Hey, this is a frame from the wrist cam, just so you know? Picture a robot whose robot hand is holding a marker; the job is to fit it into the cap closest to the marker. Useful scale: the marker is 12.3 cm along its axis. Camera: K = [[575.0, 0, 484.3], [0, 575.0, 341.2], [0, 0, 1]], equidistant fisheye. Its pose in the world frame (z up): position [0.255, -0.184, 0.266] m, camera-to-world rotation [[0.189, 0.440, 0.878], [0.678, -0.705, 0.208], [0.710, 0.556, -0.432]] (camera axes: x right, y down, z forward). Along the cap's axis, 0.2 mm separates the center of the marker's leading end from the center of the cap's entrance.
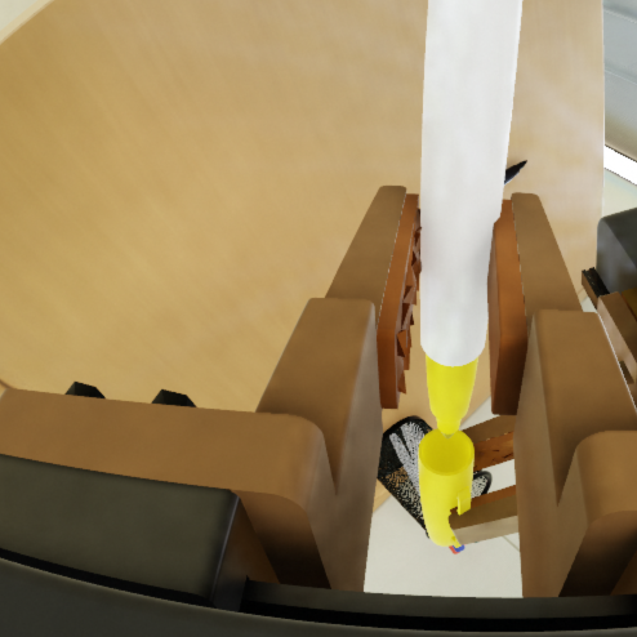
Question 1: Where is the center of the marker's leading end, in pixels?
(447, 437)
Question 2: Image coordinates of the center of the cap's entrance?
(446, 451)
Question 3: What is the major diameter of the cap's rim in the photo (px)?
49 px
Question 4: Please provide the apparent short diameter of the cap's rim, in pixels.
42 px
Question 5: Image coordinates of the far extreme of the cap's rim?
(446, 430)
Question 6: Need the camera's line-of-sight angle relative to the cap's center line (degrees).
29 deg
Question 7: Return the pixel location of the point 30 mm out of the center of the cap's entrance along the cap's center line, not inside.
(447, 374)
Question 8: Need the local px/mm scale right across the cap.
4.3
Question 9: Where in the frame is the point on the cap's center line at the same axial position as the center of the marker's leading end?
(446, 450)
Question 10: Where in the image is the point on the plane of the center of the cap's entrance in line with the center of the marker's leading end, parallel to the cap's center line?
(447, 437)
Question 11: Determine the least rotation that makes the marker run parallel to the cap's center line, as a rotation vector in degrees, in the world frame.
[-1, -1, 0]
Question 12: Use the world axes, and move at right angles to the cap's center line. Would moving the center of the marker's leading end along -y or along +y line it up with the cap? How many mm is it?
-y, 2.6 mm
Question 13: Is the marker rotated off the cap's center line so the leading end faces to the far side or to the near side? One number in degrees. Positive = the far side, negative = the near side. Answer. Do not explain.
1
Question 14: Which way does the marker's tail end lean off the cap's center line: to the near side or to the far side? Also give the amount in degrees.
near side, 1 deg
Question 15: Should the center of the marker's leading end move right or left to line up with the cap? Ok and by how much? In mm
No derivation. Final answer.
left, 0.3 mm
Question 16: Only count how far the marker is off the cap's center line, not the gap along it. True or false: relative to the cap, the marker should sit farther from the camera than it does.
False
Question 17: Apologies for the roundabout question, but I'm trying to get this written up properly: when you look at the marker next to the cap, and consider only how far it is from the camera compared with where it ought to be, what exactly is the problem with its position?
It's too far from the camera
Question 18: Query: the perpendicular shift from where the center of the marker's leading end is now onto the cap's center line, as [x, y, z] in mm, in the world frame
[-0.9, -2.6, 2.4]
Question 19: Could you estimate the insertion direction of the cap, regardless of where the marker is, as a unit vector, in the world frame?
[0.94, -0.34, -0.02]
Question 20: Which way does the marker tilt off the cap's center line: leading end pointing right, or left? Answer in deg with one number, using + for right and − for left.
-1
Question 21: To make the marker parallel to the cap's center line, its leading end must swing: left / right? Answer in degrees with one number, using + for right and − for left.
1
